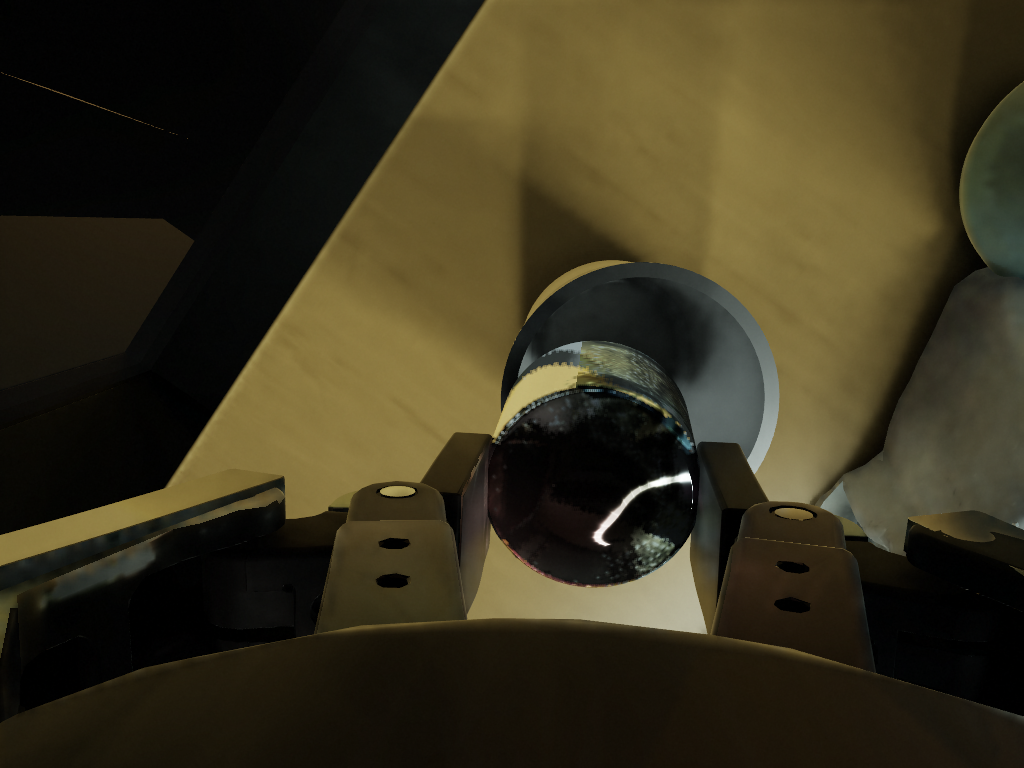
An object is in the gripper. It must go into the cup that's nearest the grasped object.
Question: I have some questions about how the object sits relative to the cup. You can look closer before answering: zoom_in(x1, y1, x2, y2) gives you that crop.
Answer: zoom_in(280, 130, 830, 680)
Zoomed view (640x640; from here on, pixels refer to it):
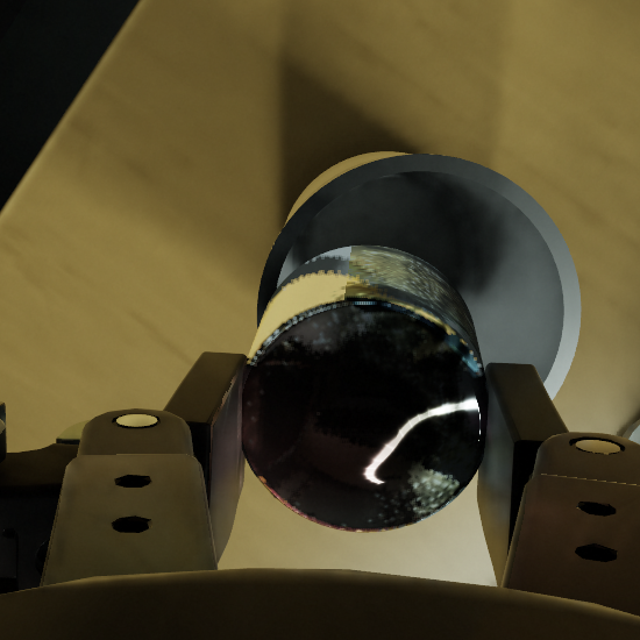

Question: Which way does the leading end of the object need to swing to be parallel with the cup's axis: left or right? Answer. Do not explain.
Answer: Left

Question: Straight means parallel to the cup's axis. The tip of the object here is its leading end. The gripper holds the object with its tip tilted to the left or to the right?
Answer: The tip is tilted to the right.

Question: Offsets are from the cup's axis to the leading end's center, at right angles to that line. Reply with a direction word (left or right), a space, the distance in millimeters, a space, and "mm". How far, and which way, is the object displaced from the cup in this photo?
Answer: left 9.6 mm

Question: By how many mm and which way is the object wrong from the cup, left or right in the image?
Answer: 9.6 mm left

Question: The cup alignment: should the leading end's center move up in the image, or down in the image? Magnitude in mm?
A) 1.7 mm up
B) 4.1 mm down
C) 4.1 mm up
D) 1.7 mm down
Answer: C

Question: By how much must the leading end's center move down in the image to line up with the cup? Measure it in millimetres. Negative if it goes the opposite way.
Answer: -4.1

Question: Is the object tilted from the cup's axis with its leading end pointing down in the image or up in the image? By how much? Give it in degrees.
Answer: Up, 9°

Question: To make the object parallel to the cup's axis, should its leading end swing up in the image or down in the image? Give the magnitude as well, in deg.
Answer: Down, 9°
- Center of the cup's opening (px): (417, 316)
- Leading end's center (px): (366, 348)
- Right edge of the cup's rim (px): (563, 317)
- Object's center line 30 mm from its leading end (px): (361, 424)
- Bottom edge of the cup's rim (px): (414, 455)

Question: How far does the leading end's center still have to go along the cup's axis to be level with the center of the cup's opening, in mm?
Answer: Unclear from nearly end-on: probably 4 to 24 mm. A look from the side would help.
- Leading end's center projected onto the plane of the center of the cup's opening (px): (363, 338)
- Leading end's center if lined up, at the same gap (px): (423, 326)
